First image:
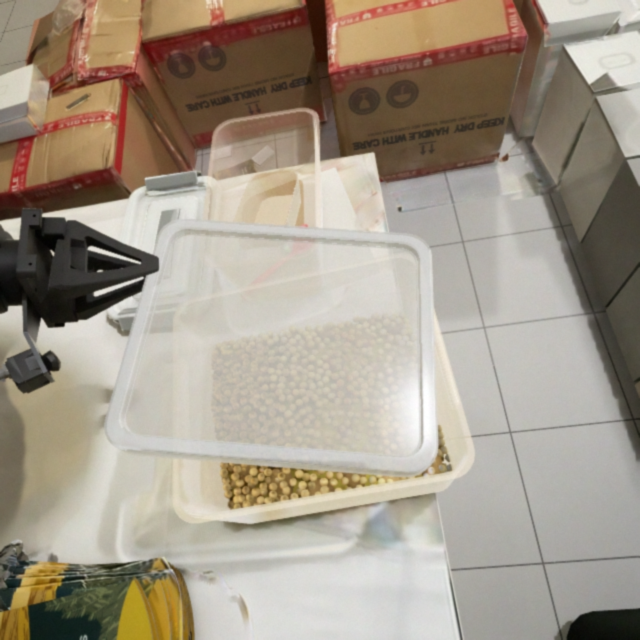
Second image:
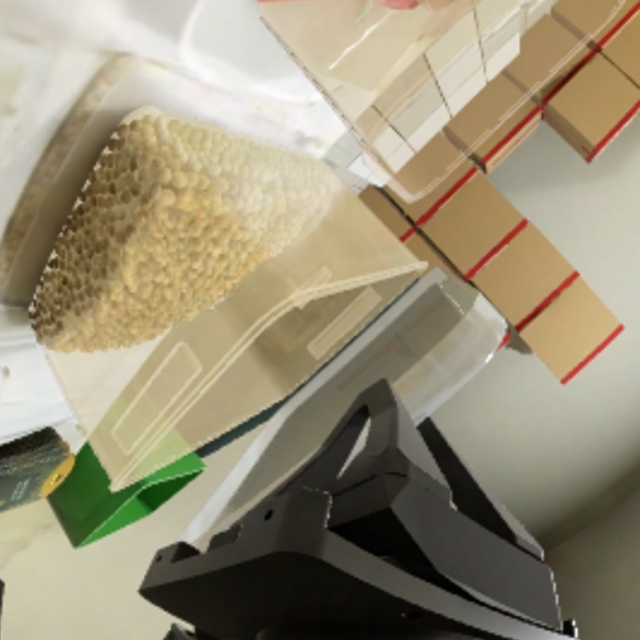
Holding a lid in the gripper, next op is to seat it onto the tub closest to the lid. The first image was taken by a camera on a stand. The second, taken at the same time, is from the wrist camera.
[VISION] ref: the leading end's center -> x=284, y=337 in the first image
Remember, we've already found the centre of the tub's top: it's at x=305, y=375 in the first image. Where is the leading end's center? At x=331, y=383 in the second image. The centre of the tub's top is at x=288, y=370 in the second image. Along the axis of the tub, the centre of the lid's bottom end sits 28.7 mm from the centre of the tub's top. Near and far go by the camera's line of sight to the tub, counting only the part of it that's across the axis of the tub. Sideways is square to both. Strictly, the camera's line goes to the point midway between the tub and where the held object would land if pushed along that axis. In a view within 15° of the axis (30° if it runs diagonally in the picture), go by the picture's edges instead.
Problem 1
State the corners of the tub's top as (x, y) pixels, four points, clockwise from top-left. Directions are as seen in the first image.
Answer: x=172, y=301, x=417, y=247, x=482, y=474, x=172, y=527

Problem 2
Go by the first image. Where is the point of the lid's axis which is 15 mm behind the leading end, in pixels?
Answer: x=283, y=330

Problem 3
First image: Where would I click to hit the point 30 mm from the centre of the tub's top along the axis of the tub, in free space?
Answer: x=298, y=363

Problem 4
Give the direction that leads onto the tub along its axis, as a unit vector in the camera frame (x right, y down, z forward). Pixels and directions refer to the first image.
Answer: [0.18, 0.44, 0.88]

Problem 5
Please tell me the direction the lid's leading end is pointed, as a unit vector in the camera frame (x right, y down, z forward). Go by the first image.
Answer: [-0.01, 0.45, 0.89]

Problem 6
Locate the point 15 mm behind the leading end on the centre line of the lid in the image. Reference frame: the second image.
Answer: x=346, y=398

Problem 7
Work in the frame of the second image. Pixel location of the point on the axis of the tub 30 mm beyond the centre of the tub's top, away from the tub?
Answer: x=314, y=401

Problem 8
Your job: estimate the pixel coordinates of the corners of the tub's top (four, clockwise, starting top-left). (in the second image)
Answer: x=286, y=299, x=433, y=261, x=289, y=394, x=103, y=498

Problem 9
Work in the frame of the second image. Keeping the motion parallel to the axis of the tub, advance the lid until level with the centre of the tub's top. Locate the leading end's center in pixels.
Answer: x=305, y=352

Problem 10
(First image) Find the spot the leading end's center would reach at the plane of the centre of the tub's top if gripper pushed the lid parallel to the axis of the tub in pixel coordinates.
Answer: x=291, y=350

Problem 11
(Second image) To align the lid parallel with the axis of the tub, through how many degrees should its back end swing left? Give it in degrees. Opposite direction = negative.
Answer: 5

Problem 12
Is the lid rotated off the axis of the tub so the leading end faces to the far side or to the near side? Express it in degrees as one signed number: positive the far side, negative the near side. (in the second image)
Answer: -9

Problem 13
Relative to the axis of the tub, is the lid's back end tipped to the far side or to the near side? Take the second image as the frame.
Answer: Far side

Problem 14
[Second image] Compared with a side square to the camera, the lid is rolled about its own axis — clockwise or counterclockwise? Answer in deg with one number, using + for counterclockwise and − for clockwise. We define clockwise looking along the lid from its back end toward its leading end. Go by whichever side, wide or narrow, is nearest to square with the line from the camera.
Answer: 19

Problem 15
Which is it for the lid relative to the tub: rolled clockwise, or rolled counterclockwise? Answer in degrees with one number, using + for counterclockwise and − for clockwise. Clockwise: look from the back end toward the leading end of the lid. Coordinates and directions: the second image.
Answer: -13

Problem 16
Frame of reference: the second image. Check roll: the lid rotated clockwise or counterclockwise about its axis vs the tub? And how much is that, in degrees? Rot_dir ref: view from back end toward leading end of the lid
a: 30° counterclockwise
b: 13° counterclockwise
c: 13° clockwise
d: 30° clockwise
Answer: c

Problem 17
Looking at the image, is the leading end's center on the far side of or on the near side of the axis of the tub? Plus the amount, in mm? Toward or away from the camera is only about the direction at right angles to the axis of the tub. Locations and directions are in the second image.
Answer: Near side, 23.6 mm

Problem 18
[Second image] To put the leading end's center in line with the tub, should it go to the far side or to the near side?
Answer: Far side
